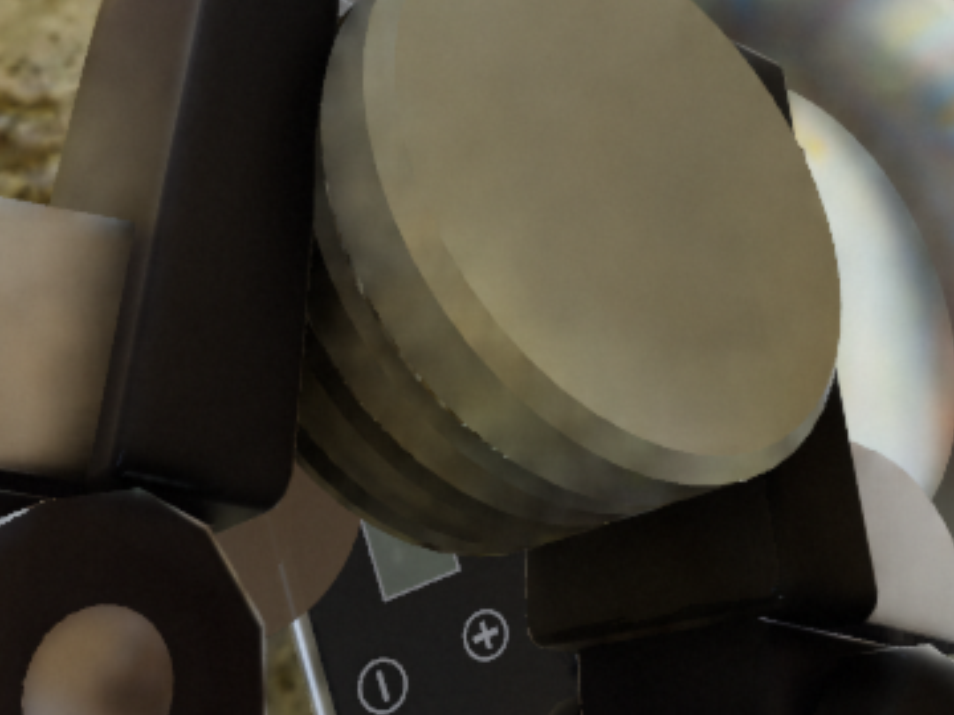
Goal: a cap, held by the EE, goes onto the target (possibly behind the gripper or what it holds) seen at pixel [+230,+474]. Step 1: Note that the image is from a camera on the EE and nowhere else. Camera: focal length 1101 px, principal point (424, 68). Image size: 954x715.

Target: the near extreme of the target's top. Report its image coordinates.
(77, 528)

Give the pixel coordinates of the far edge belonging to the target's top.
(361, 429)

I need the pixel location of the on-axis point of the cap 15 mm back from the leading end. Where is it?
(613, 173)

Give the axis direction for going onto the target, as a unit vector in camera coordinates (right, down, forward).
[-0.51, 0.37, 0.78]

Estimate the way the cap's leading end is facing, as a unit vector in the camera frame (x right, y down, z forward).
[-0.56, 0.49, 0.67]

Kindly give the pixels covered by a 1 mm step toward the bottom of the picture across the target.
12.8

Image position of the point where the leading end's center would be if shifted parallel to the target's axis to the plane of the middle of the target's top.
(231, 369)

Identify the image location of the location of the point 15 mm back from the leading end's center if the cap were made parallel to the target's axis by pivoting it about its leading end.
(603, 214)

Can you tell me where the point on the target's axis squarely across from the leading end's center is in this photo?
(455, 425)

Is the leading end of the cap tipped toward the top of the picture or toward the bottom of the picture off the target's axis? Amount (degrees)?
down, 7.3°

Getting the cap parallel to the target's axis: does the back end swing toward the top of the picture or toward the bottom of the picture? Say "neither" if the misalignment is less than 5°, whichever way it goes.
down

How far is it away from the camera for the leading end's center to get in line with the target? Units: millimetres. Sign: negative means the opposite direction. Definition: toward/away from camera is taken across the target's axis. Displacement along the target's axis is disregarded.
-2

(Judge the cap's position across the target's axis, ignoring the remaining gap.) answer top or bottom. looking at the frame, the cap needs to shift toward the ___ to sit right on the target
bottom

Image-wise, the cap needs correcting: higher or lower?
Lower

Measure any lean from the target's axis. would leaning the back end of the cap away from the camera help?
no

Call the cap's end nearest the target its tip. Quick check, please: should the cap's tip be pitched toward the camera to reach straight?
No

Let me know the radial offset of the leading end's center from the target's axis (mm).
8 mm
